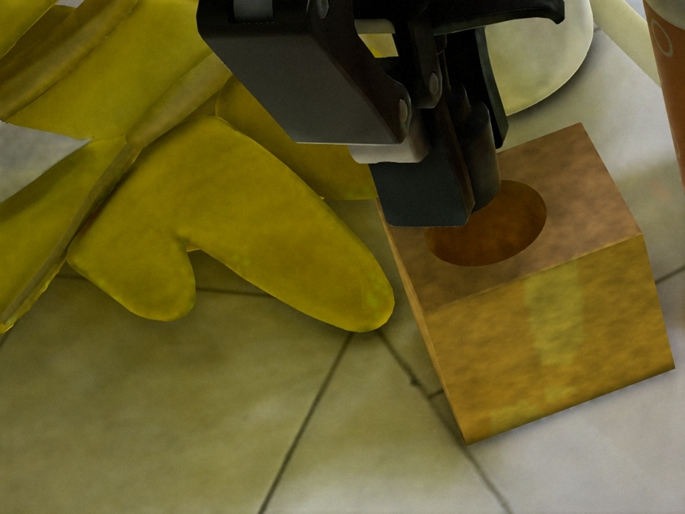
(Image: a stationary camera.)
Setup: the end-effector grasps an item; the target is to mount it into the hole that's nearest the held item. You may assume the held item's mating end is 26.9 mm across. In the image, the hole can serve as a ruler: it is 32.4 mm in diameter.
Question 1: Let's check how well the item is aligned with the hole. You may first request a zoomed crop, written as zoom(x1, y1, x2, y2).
zoom(280, 90, 570, 380)
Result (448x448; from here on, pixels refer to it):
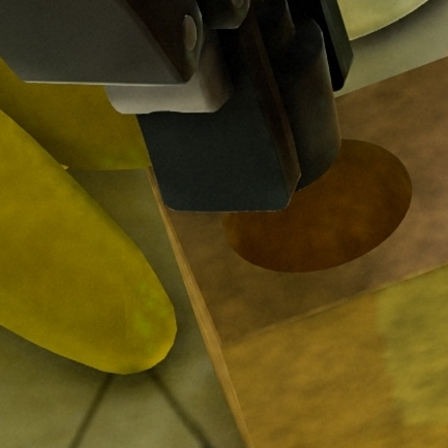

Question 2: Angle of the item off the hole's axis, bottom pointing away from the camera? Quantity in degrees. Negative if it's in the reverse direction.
-1

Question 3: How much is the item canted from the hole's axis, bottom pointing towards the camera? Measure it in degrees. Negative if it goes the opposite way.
1

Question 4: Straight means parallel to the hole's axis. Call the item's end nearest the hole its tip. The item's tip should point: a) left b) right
b

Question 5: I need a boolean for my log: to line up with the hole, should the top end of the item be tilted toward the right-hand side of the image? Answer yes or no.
no

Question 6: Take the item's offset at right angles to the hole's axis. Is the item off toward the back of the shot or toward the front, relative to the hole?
Toward the front

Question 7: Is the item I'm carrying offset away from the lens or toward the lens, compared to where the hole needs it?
It's offset toward the lens.
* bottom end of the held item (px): (260, 151)
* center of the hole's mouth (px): (316, 204)
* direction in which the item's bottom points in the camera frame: [0.18, 0.75, 0.63]
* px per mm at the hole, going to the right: 6.1
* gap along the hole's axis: 16.2 mm
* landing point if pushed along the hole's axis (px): (282, 223)
